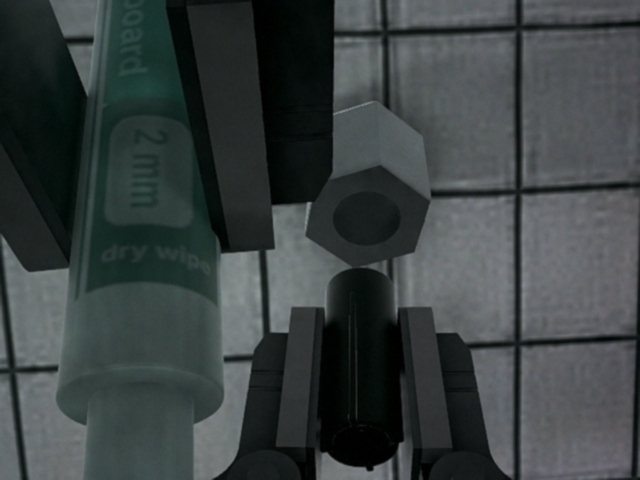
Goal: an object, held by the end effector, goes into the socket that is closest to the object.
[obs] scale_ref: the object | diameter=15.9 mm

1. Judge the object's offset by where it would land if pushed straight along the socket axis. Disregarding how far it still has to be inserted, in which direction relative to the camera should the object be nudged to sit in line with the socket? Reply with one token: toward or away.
toward
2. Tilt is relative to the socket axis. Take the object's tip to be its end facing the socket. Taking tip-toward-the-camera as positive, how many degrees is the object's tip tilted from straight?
-2 degrees
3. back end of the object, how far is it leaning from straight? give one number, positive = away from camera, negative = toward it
-2°
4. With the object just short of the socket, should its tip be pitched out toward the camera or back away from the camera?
Out toward the camera
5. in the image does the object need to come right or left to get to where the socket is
right
